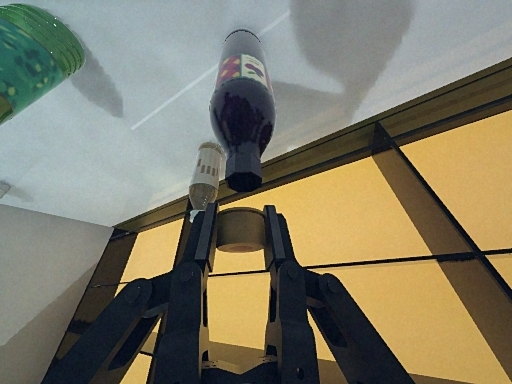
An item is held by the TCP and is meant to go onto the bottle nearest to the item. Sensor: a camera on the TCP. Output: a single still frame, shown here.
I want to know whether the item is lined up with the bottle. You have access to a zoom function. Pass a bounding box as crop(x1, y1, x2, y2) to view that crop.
crop(180, 140, 300, 260)
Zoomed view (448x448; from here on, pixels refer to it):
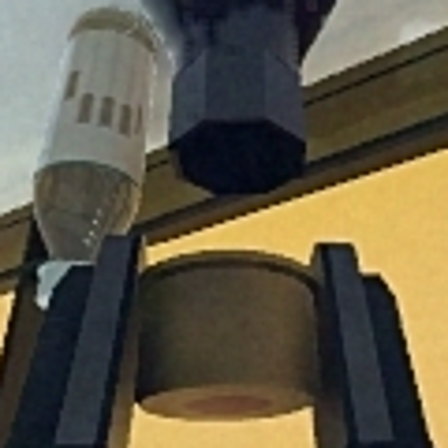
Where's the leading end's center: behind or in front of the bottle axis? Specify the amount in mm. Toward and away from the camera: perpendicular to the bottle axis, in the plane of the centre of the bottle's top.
Behind, 11.3 mm
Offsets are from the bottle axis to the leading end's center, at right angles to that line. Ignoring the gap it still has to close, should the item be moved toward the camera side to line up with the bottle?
Yes
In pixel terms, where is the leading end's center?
(229, 289)
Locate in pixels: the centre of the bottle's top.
(238, 161)
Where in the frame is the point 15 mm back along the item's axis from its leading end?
(228, 374)
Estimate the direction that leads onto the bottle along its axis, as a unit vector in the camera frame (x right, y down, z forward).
[-0.04, -0.85, 0.53]
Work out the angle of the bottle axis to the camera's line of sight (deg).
55°
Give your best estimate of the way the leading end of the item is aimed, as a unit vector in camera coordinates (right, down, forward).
[-0.04, -0.85, 0.53]
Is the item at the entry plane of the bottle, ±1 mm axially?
No
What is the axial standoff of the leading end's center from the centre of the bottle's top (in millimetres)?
20.4 mm
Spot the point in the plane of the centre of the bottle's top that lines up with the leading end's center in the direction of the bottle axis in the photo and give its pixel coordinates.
(230, 193)
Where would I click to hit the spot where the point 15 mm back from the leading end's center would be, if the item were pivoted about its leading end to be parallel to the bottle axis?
(228, 374)
